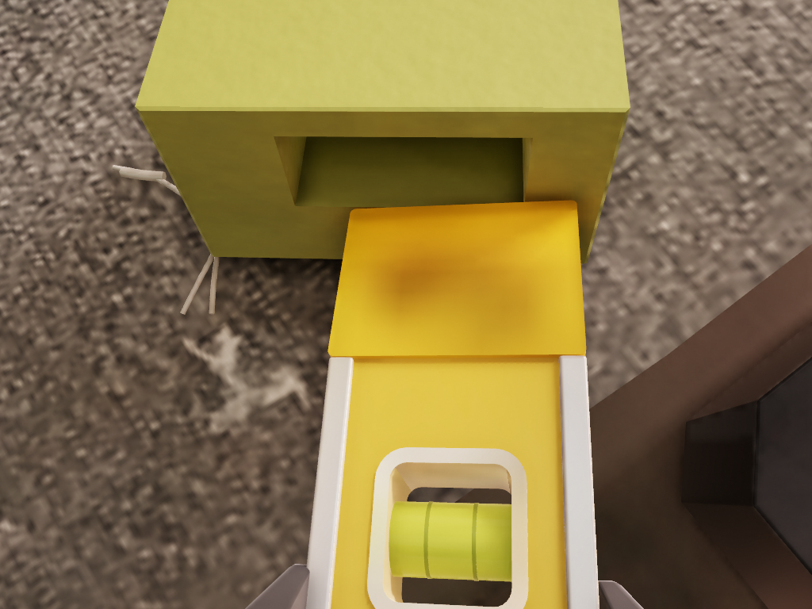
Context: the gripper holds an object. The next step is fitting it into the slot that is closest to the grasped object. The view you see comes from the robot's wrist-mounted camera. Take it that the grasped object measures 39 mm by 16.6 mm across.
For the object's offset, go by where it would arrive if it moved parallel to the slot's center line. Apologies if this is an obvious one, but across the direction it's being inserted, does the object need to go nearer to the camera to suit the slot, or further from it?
nearer

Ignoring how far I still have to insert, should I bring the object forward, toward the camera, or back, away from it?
I should bring it forward.

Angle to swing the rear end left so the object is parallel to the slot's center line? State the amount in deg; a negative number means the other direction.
0

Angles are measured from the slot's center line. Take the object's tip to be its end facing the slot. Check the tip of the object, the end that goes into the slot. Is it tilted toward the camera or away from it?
Toward the camera

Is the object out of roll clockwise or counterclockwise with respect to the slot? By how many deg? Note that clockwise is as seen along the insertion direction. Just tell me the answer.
Counterclockwise, 5 degrees

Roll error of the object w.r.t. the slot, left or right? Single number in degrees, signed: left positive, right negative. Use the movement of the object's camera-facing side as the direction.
5
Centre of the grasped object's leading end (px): (462, 216)
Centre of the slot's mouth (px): (404, 174)
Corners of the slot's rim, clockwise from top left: (273, 136), (532, 137), (523, 209), (295, 206)
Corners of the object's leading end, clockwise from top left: (350, 207), (576, 198), (574, 224), (360, 232)
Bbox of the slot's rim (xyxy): [273, 136, 532, 209]
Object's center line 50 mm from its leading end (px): (454, 502)
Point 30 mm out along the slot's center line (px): (392, 335)
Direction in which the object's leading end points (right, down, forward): [0.06, -0.90, 0.44]
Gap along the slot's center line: 1 mm
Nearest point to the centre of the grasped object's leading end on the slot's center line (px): (404, 177)
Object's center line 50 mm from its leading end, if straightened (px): (454, 497)
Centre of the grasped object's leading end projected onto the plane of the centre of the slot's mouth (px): (463, 213)
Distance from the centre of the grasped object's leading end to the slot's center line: 14 mm
